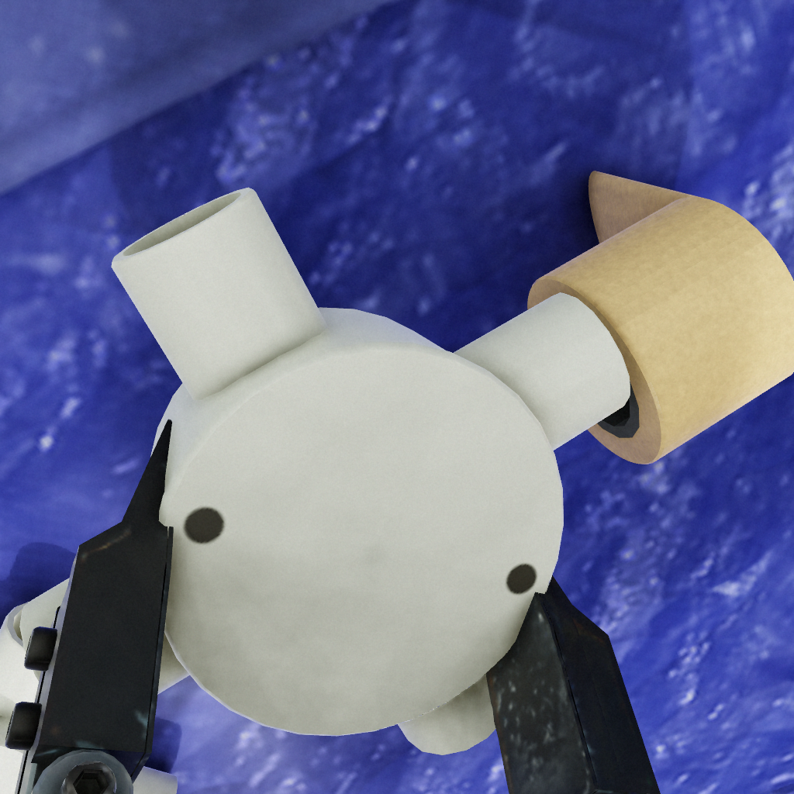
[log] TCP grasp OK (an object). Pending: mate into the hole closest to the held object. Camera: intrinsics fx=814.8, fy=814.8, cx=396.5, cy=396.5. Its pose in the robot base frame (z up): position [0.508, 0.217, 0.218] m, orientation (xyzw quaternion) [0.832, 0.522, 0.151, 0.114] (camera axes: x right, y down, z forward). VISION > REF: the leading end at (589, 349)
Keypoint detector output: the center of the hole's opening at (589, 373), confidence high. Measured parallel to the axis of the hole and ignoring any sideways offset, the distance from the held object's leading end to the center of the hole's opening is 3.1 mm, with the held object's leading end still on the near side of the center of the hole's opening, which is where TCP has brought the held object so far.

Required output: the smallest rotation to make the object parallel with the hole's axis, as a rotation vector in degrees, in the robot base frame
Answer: [-1, 0, -1]
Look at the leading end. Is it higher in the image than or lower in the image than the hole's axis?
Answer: higher
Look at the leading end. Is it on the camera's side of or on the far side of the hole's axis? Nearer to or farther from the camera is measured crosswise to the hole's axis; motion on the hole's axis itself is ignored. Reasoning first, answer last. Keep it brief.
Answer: Leading end at (589, 349), hole at (589, 373)
Gap along the axis ≈ 3.1 mm
Pushed straight in, it lands at (603, 341)
Its miss has a component of 28.9 px towards the camera
Scale that way ≈ 2.03 px/mm
Offset = 28.9 / 2.03 = 14.2 mm
Answer: camera's side
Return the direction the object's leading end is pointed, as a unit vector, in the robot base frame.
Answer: [-0.02, 0.98, -0.19]
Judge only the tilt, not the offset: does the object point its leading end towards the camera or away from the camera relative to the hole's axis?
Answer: towards
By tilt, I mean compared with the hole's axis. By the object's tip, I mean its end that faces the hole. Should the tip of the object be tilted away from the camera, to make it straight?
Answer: Yes
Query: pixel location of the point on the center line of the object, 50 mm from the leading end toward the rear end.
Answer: (362, 485)
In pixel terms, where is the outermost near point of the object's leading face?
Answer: (612, 334)
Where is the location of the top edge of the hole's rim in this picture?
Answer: (556, 320)
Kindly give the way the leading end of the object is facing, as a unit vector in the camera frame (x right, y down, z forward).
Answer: [0.85, -0.50, 0.14]
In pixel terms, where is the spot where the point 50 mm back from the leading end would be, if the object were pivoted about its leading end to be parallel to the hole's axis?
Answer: (362, 484)
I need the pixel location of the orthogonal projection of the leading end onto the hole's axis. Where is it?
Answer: (576, 380)
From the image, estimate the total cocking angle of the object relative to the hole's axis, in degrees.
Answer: 2°
